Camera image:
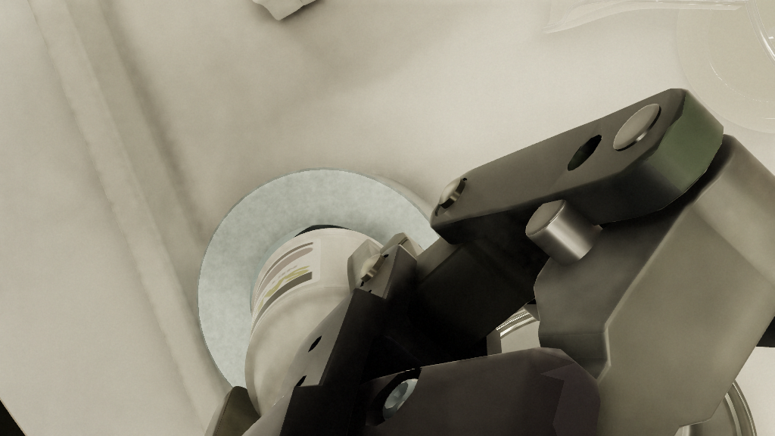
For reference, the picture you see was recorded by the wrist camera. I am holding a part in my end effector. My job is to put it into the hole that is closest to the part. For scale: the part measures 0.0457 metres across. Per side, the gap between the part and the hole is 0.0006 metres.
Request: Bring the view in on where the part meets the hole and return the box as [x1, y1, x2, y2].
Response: [190, 116, 510, 436]
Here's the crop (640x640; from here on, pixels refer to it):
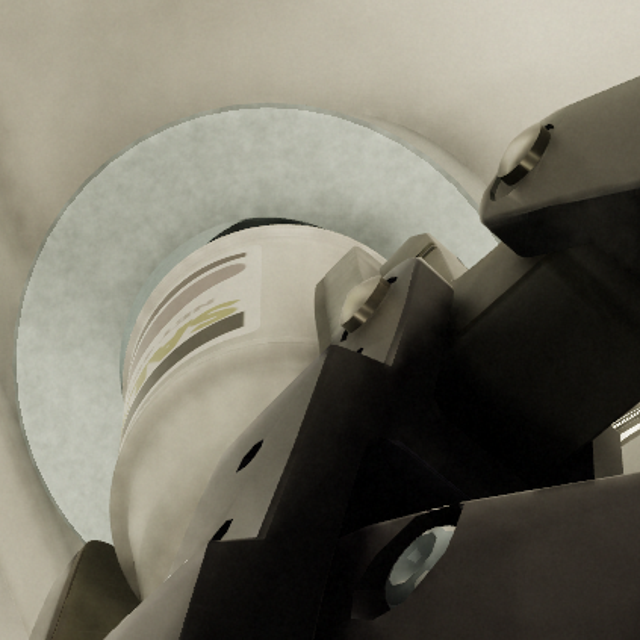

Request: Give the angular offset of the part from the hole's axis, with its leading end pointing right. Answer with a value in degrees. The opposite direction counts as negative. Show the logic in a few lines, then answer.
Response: Leading end at [284, 379]
10 mm back along its center line: [285, 400]
If it were straight, that would be at [270, 391]
The difference has a component of 13.7 px right
At about 7.16 px/mm, that's 13.7 / 7.16 = 1.9 mm
Its rear end leans asin(1.9 / 10) = 11° that way, so its leading end points left
Answer: -11

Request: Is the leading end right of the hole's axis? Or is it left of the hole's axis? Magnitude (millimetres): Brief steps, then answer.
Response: Leading end at [284, 379], hole at [268, 370]
Gap along the axis ≈ 10.9 mm
Pushed straight in, it lands at [298, 367]
Its miss has a component of 30.2 px right
Scale that way ≈ 6.46 px/mm
Offset = 30.2 / 6.46 = 4.7 mm
Answer: right, 4.7 mm

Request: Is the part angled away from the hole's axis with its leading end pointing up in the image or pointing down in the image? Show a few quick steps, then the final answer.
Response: Leading end at [284, 379]
10 mm back along its center line: [285, 400]
If it were straight, that would be at [270, 391]
The difference has a component of 8.7 px down in the image
At about 7.22 px/mm, that's 8.7 / 7.22 = 1.2 mm
Its rear end leans asin(1.2 / 10) = 7° that way, so its leading end points up in the image
Answer: up

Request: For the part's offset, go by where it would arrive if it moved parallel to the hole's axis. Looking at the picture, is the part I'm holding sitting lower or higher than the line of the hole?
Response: higher

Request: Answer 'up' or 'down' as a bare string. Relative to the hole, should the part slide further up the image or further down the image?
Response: down
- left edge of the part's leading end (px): [125, 385]
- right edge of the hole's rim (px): [421, 373]
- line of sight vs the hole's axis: 15 degrees
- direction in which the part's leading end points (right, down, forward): [-0.08, -0.17, 0.98]
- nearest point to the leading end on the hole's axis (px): [253, 382]
